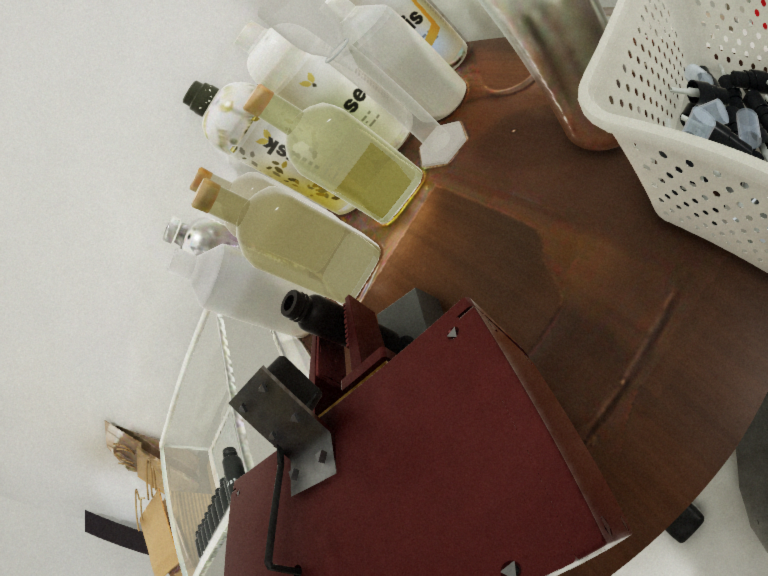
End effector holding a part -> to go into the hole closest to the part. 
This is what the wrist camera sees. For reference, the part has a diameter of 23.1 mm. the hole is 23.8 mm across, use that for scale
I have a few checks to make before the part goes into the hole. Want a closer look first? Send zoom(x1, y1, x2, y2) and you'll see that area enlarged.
zoom(290, 260, 450, 420)
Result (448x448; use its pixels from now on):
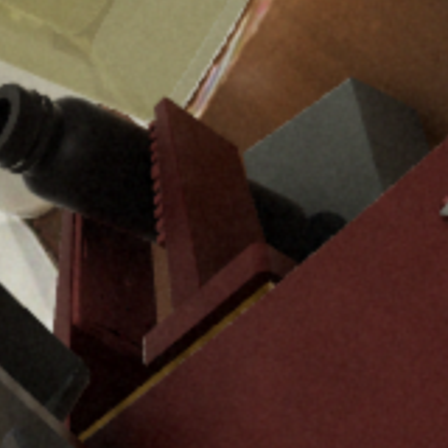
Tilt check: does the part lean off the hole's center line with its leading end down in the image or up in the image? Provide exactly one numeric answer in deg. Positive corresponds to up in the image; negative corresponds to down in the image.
-4
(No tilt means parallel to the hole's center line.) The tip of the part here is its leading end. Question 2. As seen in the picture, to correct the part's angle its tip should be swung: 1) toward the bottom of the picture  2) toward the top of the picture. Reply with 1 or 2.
2
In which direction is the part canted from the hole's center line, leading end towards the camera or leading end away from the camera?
away
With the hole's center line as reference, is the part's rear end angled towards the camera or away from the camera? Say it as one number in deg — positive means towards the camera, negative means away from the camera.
3
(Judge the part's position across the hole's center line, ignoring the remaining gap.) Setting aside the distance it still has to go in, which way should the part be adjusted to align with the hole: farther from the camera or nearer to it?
Nearer
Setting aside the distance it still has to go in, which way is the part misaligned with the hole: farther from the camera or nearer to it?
Farther
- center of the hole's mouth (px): (319, 255)
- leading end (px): (276, 240)
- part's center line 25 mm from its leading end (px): (210, 213)
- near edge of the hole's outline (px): (352, 265)
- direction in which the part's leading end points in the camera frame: [0.64, 0.38, 0.66]
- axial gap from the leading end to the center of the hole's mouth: 9 mm
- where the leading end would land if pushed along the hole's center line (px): (300, 248)
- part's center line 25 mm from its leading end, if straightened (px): (205, 219)
